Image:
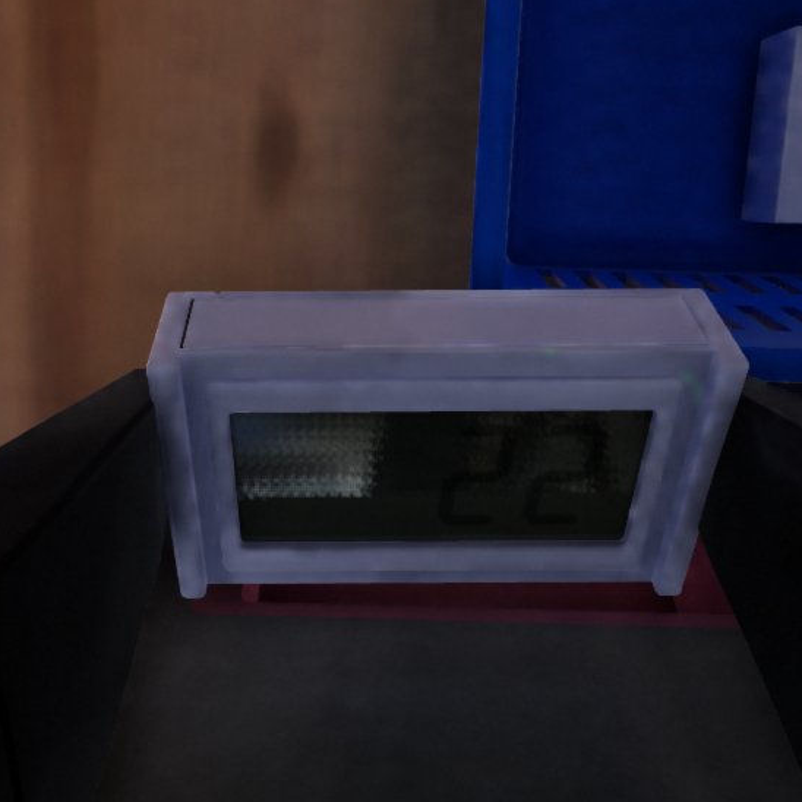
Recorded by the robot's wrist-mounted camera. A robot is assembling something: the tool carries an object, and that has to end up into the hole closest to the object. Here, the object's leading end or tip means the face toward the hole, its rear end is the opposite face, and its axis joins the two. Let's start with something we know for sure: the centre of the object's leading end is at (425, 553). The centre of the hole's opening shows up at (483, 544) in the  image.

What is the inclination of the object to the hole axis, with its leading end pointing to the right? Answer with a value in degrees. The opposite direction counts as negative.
+2
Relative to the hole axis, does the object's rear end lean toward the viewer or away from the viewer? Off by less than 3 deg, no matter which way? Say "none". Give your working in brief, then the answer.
If it were straight, the object would be seen about 38° from end-on
It's seen about 44° from end-on
Its rear end leans 44 - 38 = 6° away from the viewer, so its leading end points toward the viewer
=> away
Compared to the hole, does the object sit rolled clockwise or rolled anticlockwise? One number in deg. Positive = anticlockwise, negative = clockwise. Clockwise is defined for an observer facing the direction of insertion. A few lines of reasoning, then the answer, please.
Across its leading end, its midline runs from (188, 554) to (663, 552)
Matched to the hole, that would run from (189, 549) to (665, 556)
So it's rolled about 2° anticlockwise
=> +2
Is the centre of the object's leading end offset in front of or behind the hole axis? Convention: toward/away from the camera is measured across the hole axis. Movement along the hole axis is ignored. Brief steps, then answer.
Leading end at (425, 553), hole at (483, 544)
Gap along the axis ≈ 8.0 mm
Pushed straight in, it lands at (421, 591)
Its miss has a component of 57.0 px toward the viewer
Scale that way ≈ 6.16 px/mm
Offset = 57.0 / 6.16 = 9.3 mm
=> in front
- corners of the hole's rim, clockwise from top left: (254, 483), (701, 494), (743, 614), (240, 601)
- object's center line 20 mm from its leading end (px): (434, 425)
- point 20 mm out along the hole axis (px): (502, 441)
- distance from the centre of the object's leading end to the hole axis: 11.7 mm
